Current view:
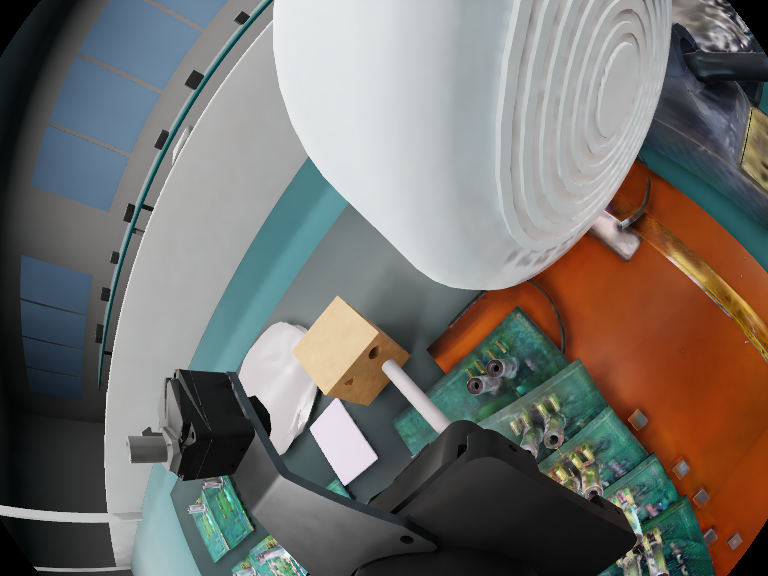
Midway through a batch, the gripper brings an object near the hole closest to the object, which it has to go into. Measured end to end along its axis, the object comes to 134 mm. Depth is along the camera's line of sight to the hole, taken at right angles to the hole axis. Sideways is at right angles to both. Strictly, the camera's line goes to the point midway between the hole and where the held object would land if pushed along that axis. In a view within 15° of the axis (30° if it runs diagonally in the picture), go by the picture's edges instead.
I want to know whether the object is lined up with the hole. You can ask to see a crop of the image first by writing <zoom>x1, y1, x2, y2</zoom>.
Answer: <zoom>320, 320, 420, 420</zoom>
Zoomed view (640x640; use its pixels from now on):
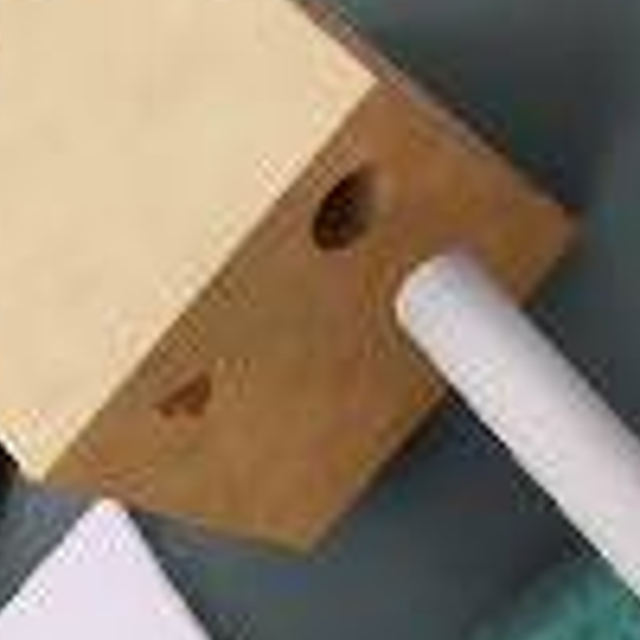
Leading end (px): (431, 284)
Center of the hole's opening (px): (354, 206)
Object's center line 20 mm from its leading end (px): (547, 415)
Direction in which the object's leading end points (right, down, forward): [-0.56, -0.51, 0.64]
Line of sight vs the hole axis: 59 degrees
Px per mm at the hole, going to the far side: 5.0
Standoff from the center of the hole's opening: 8.3 mm
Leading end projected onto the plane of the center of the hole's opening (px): (380, 237)

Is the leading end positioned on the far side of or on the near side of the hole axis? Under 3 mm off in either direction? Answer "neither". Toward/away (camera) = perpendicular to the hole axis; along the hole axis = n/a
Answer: Far side

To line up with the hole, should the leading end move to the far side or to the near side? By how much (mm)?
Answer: Near side, 8.3 mm
